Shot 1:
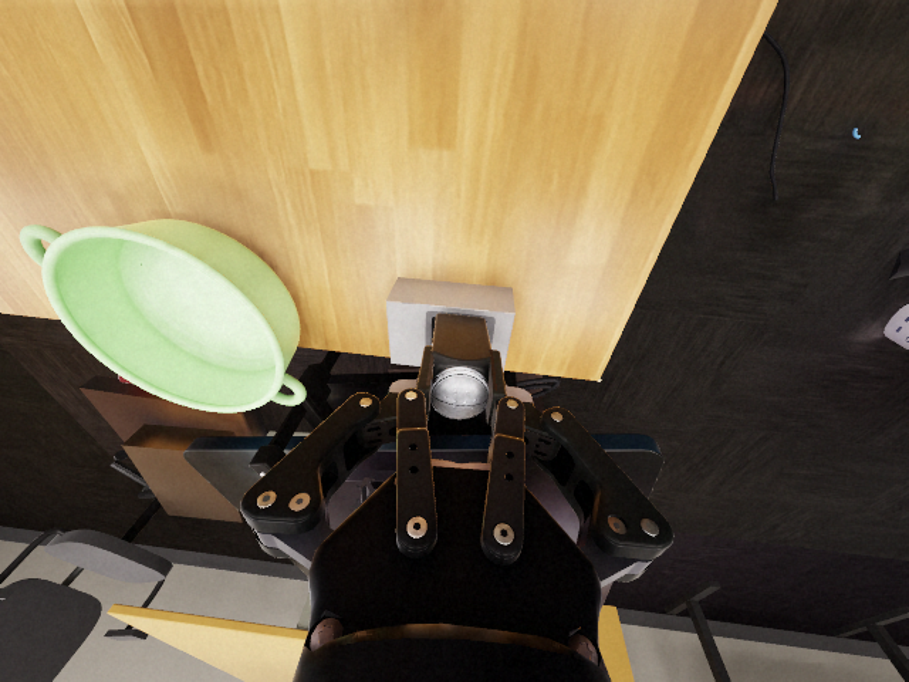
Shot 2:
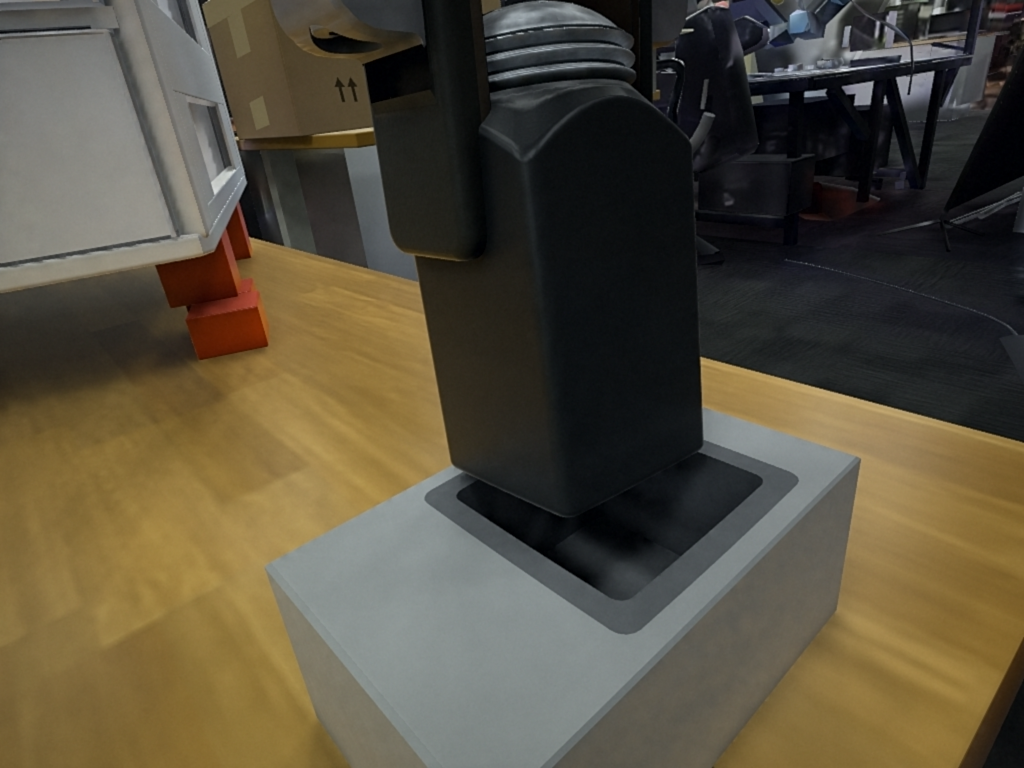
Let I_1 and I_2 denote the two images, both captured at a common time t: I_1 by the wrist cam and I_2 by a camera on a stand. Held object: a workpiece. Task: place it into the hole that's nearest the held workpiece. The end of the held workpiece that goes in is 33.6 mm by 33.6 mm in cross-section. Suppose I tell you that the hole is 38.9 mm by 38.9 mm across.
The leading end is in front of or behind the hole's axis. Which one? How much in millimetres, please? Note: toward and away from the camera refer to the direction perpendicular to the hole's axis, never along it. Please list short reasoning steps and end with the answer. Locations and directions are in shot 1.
Shot 1: leading end at (458, 336), hole at (458, 341)
Shot 2: leading end at (573, 457), hole at (605, 487)
Let g be the gap along the axis, d the offset away from shot 1's camera, and s the offset to the right in shot 1
s ≈ -0.7 mm
In shot 1 it looks -3.4 mm out along the axis: 0.6 g + 0.8 d = -3.4
In shot 2 it looks 5.3 mm out along the axis: 0.82 g - 0.4 d + 0.41 s = 5.3
Solving: g = 3.5 mm, d = -6.9 mm
=> in front, 6.9 mm

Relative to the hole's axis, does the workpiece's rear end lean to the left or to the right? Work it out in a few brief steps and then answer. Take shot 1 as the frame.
Leading end at (458, 336)
50 mm back along its center line: (459, 379)
If it were straight, that would be at (450, 388)
The difference has a component of 7.0 px to the right
At about 1.79 px/mm, that's 7.0 / 1.79 = 3.9 mm
Its rear end leans asin(3.9 / 50) = 4° that way, so its leading end points to the left
=> right

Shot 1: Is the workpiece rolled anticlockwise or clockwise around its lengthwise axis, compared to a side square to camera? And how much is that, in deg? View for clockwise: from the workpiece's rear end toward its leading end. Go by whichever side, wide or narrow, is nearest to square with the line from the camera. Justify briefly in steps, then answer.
Across its leading end, its midline runs from (433, 334) to (482, 339)
Square to the camera, that would run from (433, 337) to (482, 336)
So it's rolled about 8° clockwise
=> clockwise, 8°

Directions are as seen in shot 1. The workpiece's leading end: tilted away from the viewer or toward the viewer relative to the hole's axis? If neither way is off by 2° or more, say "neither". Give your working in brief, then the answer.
Leading end at (458, 336)
50 mm back along its center line: (459, 379)
If it were straight, that would be at (450, 388)
The difference has a component of 9.1 px toward the viewer
At about 1.28 px/mm, that's 9.1 / 1.28 = 7.1 mm
Its rear end leans asin(7.1 / 50) = 8° that way, so its leading end points away from the viewer
=> away

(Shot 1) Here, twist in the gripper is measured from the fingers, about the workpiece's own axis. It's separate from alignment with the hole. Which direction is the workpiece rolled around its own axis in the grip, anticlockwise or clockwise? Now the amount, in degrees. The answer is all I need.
clockwise, 2°

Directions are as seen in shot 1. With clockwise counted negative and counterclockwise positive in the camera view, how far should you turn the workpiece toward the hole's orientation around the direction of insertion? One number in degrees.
+3°
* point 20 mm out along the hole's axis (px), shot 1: (456, 359)
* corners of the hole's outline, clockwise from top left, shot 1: (431, 315), (489, 321), (482, 365), (430, 359)
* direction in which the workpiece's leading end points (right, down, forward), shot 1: [0.00, -0.49, 0.87]
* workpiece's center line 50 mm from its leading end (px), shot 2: (541, 163)
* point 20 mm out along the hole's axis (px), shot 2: (601, 383)
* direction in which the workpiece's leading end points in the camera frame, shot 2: [0.13, 0.95, 0.27]
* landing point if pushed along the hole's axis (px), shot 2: (575, 473)
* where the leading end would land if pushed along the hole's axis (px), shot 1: (458, 333)

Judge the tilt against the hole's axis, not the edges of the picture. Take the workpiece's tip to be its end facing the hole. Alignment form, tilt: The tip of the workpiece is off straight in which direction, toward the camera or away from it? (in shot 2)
The tip is off straight by 9° toward the camera.

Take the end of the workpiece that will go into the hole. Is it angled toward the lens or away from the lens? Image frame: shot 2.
Toward the lens
